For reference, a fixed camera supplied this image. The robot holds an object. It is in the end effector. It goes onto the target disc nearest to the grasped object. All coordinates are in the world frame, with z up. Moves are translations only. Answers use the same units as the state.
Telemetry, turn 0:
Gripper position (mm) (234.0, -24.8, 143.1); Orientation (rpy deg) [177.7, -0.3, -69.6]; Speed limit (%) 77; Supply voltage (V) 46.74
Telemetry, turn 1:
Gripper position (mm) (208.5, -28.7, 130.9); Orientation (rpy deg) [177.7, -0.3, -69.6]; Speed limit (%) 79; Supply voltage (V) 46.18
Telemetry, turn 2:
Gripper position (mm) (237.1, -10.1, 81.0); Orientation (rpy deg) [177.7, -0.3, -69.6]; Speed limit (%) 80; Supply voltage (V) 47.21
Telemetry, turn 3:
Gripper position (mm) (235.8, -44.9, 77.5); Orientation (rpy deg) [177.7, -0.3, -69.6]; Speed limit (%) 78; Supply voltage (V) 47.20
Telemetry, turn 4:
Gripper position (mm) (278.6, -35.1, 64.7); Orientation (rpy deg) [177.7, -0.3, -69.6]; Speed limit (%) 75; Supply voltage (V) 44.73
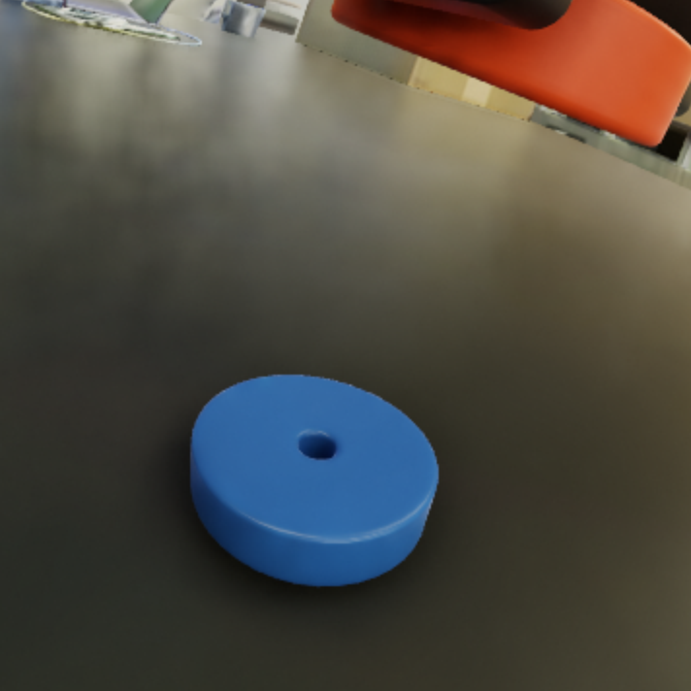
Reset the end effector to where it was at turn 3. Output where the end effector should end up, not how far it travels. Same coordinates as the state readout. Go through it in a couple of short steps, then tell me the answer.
Now at (278.6, -35.1, 64.7)
Move by (-42.8, -9.8, 12.8)
x: 278.6 - 42.8 = 235.8
y: -35.1 - 9.8 = -44.9
z: 64.7 + 12.8 = 77.5
Answer: (235.8, -44.9, 77.5)

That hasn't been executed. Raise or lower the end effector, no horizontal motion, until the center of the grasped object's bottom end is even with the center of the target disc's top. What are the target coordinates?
(278.6, -35.1, 13.6)
